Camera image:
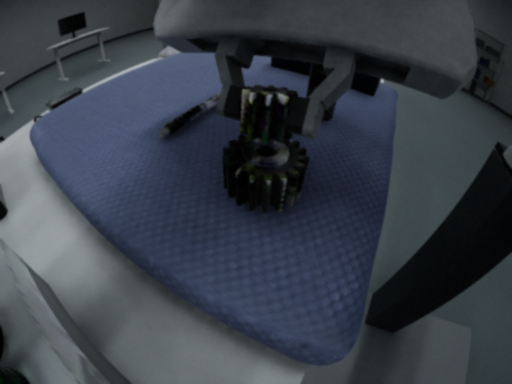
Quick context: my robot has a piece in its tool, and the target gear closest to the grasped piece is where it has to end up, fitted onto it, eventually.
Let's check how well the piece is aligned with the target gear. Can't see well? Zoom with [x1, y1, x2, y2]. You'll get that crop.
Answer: [210, 60, 340, 190]
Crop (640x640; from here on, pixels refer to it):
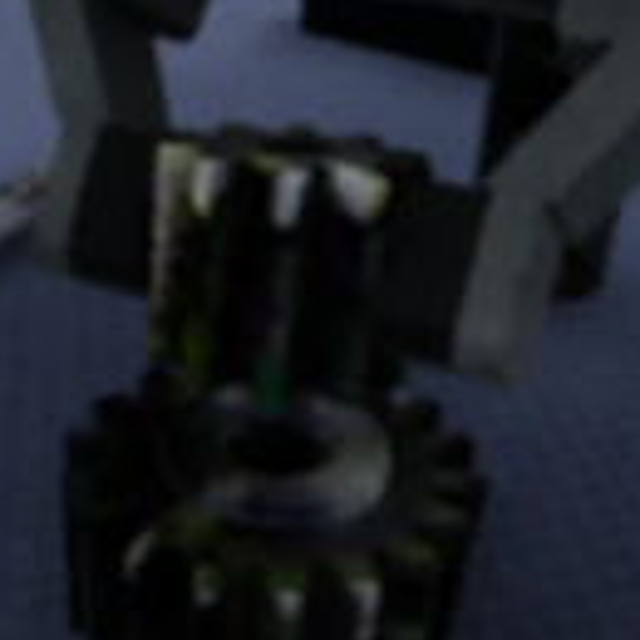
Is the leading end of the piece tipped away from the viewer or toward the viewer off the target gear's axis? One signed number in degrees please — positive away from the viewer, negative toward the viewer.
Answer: -9
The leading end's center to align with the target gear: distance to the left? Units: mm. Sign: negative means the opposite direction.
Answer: -0.5
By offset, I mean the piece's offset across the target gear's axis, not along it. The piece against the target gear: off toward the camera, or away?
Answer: away
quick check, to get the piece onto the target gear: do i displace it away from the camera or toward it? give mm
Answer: toward the camera, 4.0 mm
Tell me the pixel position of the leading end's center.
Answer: (278, 359)
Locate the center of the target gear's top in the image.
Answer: (276, 441)
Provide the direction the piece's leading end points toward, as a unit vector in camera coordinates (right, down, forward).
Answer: [-0.06, 0.81, 0.58]
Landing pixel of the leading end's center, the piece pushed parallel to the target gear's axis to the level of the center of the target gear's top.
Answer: (273, 421)
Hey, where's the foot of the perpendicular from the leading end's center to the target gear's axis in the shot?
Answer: (281, 378)
